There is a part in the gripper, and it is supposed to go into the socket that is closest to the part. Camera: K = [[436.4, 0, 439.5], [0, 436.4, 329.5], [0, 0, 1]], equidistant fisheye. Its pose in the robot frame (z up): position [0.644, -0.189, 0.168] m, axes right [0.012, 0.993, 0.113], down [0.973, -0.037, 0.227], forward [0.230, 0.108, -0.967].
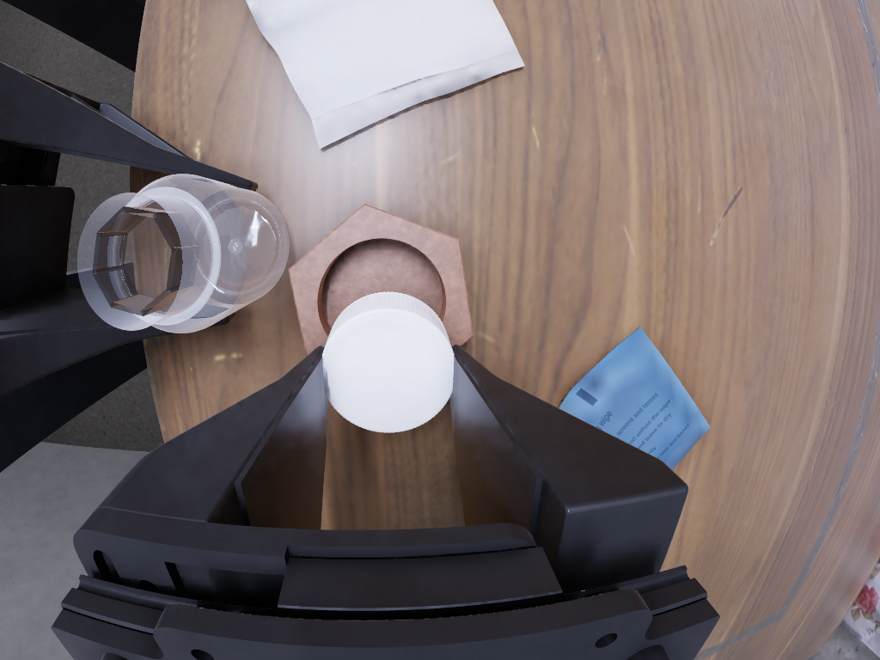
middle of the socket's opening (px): (381, 303)
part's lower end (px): (388, 350)
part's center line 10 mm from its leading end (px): (388, 363)
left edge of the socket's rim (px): (317, 305)
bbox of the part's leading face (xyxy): [328, 291, 448, 404]
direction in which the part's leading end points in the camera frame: [-0.11, -0.32, 0.94]

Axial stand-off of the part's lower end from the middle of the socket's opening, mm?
Can't tell exactly when looking along the axis: about 4 to 19 mm. A side view would settle it.
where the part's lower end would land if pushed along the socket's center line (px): (388, 339)
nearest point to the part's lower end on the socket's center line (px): (380, 311)

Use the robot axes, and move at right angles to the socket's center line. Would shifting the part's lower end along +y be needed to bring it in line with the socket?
no

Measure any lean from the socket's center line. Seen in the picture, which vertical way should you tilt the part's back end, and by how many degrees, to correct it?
Up, 6°

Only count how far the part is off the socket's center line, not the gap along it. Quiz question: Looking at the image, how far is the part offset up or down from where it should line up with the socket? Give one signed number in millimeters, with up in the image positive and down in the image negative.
-12.3 mm

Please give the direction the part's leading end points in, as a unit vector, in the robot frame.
[-0.10, 0.01, -1.00]

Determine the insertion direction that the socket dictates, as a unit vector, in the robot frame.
[0.00, 0.00, -1.00]
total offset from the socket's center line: 12.5 mm
